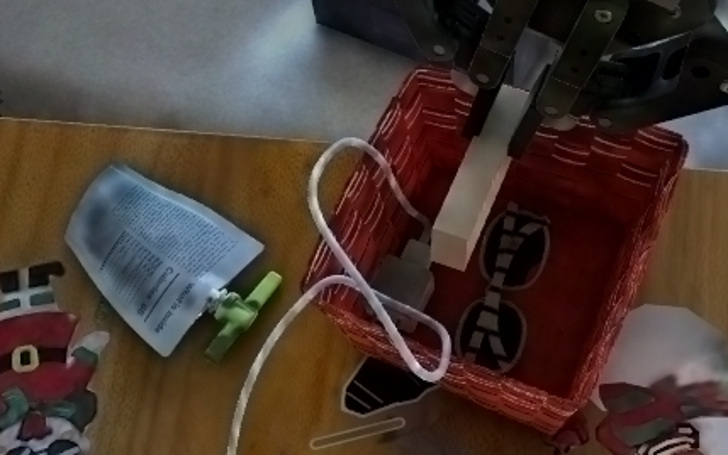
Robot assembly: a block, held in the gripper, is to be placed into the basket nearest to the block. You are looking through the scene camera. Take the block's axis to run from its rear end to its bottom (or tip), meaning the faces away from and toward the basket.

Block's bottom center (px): (478, 193)
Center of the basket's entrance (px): (492, 224)
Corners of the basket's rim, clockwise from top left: (416, 65), (685, 151), (580, 408), (301, 297)
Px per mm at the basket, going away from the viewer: 2.1
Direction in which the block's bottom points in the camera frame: [0.04, 0.39, 0.92]
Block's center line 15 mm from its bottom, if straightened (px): (478, 175)
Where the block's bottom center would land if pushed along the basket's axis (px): (478, 210)
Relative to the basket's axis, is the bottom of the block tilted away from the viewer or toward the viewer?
Toward
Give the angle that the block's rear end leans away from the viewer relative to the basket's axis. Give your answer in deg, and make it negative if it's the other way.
6
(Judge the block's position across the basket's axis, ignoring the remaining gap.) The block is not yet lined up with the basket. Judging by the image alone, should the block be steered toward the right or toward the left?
Toward the right
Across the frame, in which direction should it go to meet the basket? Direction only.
right
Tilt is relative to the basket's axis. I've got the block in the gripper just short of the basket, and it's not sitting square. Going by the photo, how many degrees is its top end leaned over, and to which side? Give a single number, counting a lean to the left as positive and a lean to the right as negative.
-5°
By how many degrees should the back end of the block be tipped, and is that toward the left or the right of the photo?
5°, toward the left.
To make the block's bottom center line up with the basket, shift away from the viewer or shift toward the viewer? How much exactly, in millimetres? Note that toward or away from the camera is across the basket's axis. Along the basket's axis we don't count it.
6.9 mm toward
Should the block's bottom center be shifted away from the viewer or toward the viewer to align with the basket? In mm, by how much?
6.9 mm toward
